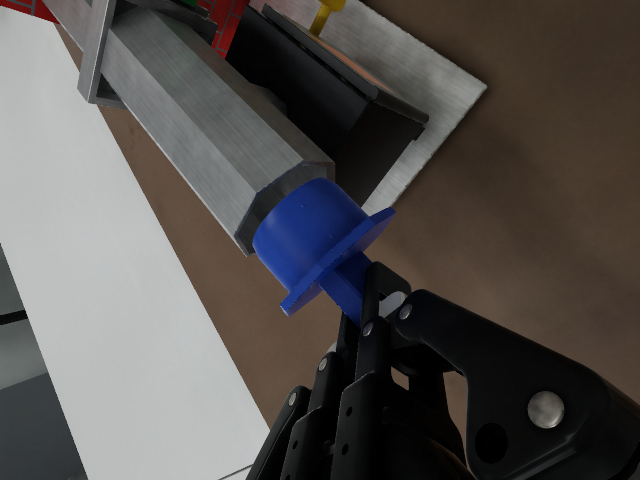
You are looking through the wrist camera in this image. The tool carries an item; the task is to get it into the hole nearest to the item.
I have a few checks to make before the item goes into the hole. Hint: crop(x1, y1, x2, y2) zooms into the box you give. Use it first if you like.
crop(100, 80, 360, 340)
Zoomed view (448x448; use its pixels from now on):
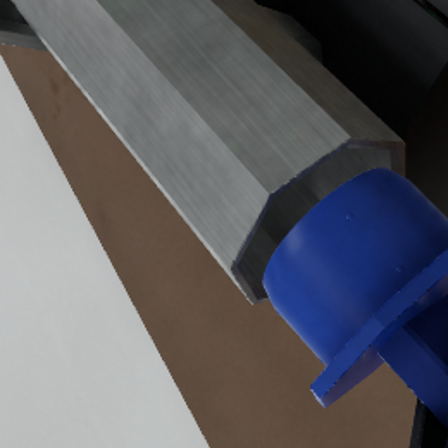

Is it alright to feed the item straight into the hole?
No. Swing the item's back end 9.2° nearer to the camera, pivoting on its leading end. Move the item 6.0 mm further from the camera. Then push it straight in.

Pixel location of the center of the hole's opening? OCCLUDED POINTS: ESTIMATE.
[327, 226]

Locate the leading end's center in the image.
[329, 231]

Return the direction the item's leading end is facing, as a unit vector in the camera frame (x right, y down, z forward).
[-0.68, -0.71, 0.19]

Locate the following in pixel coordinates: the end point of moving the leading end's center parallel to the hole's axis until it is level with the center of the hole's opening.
[319, 219]
